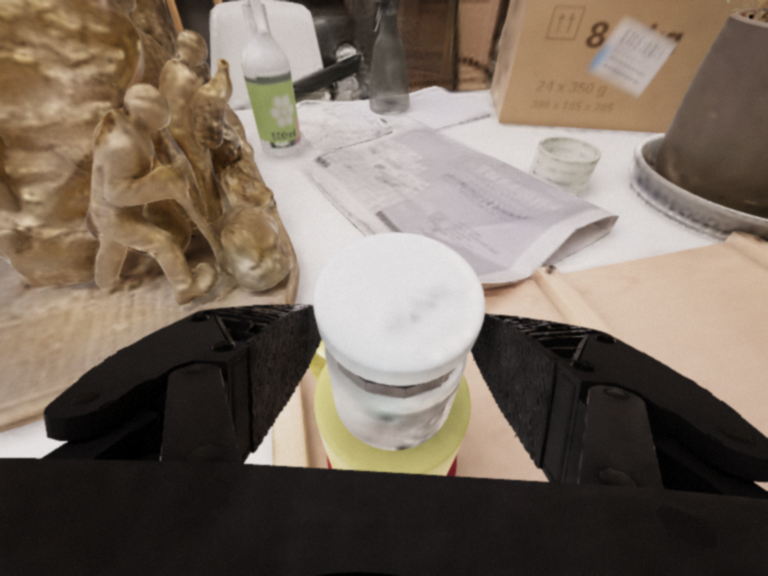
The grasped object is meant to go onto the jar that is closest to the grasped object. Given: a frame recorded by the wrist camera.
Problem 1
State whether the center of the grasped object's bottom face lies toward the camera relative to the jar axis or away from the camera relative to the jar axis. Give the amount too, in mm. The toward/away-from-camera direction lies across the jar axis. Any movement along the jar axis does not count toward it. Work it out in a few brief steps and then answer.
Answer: Lower end at [397, 307], jar at [397, 325]
Gap along the axis ≈ 9.7 mm
Pushed straight on, it lands at [396, 323]
Its miss has a component of 1.6 px away from the camera
Scale that way ≈ 2.05 px/mm
Offset = 1.6 / 2.05 = 0.8 mm
=> 0.8 mm away
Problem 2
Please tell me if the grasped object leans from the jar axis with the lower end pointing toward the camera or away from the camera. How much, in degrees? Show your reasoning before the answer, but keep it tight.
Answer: Lower end at [397, 307]
10 mm back along its center line: [399, 291]
If it were straight, that would be at [399, 289]
The difference has a component of 2.3 px toward the camera
At about 2.1 px/mm, that's 2.3 / 2.1 = 1.1 mm
Its top leans asin(1.1 / 10) = 6° that way, so its lower end points away from the camera
=> 6° away
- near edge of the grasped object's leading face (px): [392, 385]
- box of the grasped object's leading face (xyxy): [316, 249, 479, 385]
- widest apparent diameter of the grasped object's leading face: 163 px
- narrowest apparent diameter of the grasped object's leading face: 136 px
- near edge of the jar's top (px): [392, 388]
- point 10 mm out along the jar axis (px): [398, 308]
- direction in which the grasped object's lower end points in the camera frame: [-0.02, 0.61, 0.79]
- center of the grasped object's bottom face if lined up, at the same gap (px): [398, 309]
